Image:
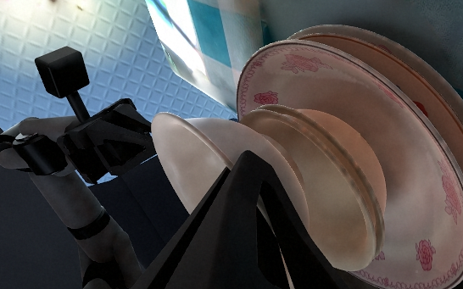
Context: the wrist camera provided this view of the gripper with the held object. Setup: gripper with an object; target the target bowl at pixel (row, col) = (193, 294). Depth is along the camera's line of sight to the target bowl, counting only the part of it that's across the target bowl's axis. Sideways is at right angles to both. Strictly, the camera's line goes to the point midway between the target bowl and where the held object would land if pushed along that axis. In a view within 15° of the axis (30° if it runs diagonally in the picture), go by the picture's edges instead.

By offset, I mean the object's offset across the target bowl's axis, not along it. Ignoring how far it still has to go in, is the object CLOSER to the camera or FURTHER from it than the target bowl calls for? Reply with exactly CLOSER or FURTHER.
CLOSER
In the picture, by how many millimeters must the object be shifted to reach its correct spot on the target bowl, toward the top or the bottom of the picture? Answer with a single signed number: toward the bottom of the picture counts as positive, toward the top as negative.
+18.9 mm
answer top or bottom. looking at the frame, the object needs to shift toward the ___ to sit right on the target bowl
bottom
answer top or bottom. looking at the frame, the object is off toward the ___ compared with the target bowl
top
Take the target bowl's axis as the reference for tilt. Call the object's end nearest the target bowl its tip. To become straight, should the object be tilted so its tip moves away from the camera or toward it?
It should be tilted so its tip moves toward the camera.
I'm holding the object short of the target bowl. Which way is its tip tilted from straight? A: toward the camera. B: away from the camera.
B
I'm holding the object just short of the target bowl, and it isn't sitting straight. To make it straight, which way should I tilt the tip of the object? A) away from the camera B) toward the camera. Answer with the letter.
B
